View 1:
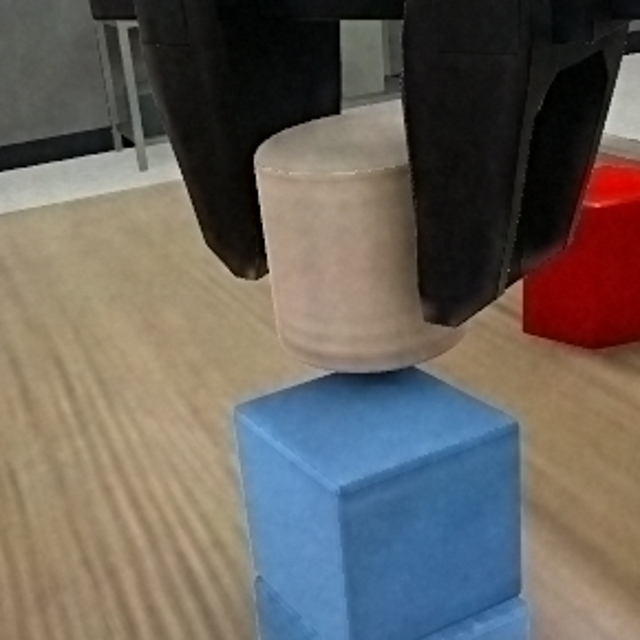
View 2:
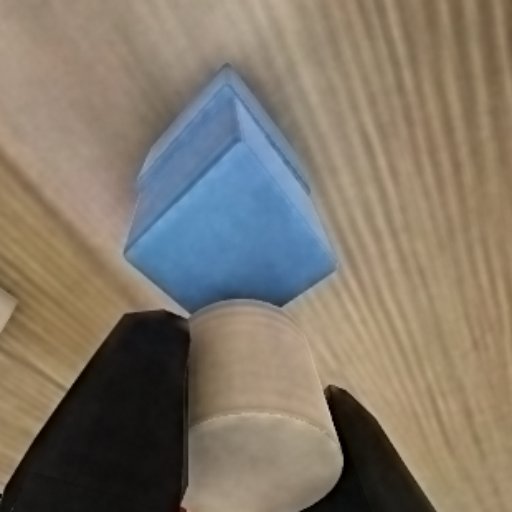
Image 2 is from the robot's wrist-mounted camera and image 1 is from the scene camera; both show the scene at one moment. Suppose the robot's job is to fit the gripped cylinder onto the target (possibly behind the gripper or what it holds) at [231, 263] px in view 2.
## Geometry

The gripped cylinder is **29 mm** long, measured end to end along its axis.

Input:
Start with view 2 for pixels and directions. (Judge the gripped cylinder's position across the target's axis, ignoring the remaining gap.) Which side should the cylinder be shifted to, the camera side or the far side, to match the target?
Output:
The camera side, 19.7 mm.

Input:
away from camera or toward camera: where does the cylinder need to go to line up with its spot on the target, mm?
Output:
toward camera, 19.7 mm

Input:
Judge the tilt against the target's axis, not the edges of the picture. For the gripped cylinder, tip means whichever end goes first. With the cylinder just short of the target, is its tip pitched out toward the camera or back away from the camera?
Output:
Back away from the camera
